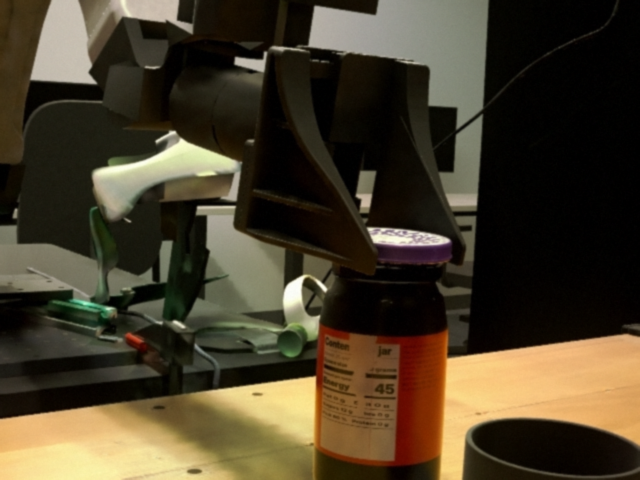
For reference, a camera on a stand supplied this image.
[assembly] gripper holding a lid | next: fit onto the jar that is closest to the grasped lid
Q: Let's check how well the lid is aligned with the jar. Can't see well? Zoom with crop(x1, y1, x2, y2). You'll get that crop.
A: crop(280, 170, 510, 400)
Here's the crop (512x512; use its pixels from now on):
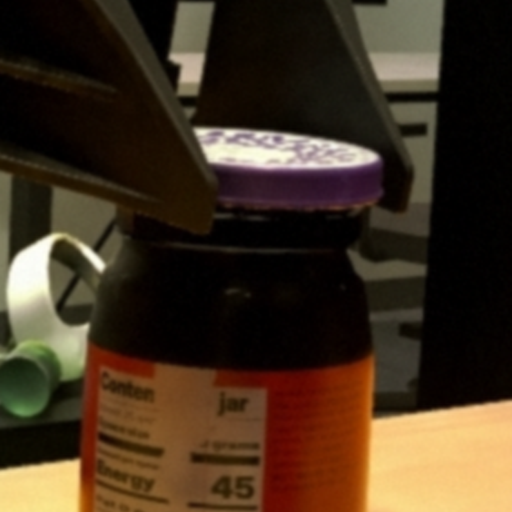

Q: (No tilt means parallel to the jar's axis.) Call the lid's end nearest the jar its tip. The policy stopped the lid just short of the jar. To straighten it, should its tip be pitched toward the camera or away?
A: Its tip should be pitched toward the camera.

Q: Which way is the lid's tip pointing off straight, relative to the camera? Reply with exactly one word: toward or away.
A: away

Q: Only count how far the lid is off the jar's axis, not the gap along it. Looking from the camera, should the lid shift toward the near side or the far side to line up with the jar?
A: Far side

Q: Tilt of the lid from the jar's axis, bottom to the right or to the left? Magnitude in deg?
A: 1° left

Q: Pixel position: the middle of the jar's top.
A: [239, 202]

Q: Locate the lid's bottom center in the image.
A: [242, 185]

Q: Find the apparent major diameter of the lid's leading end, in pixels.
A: 279

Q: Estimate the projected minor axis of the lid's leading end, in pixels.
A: 42

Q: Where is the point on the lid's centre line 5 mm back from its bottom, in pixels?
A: [244, 164]

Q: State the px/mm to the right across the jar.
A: 4.1

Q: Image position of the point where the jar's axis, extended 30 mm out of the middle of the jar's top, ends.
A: [245, 81]

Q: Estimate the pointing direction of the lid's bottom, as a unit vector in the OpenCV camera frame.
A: [-0.06, 0.99, 0.14]

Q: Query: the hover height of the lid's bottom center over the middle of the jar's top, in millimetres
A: 6.0

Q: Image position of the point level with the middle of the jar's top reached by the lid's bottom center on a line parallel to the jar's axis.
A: [241, 210]

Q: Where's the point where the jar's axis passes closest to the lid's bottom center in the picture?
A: [240, 178]

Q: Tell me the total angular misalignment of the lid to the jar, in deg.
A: 2
